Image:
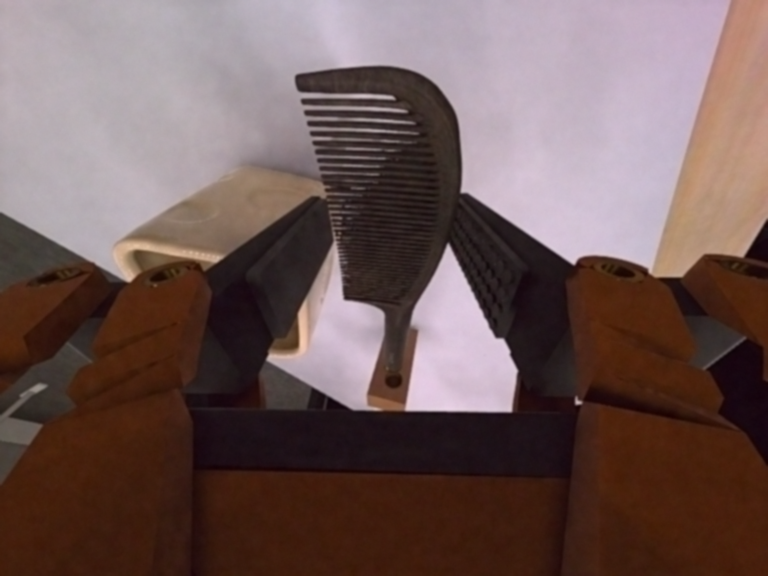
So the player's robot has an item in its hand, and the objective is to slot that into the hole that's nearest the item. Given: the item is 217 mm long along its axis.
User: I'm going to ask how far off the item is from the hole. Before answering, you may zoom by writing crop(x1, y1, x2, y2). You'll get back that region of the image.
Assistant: crop(340, 290, 450, 400)
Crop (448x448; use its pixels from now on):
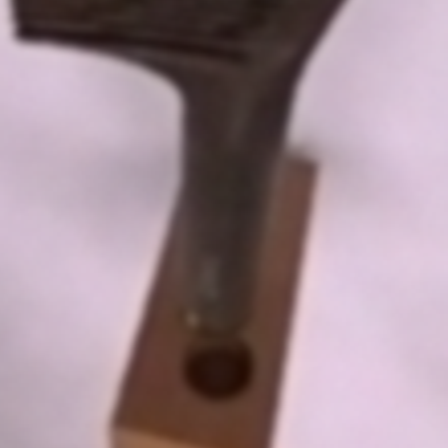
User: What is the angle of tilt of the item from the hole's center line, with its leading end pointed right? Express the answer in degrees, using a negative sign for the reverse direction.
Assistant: -1
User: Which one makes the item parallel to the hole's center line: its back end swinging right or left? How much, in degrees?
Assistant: left, 1 degree
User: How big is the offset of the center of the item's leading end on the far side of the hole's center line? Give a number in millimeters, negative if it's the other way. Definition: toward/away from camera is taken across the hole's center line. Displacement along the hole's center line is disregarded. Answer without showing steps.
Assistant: +3
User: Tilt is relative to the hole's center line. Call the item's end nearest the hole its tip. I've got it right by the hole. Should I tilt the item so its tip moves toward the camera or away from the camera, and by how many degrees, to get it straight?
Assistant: Tip toward the camera, 7°
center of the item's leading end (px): [215, 304]
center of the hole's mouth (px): [217, 364]
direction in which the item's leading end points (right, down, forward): [-0.01, 0.64, 0.77]
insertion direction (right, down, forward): [-0.01, 0.73, 0.68]
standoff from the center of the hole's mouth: 26 mm
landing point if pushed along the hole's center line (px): [212, 353]
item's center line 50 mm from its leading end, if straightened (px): [224, 186]
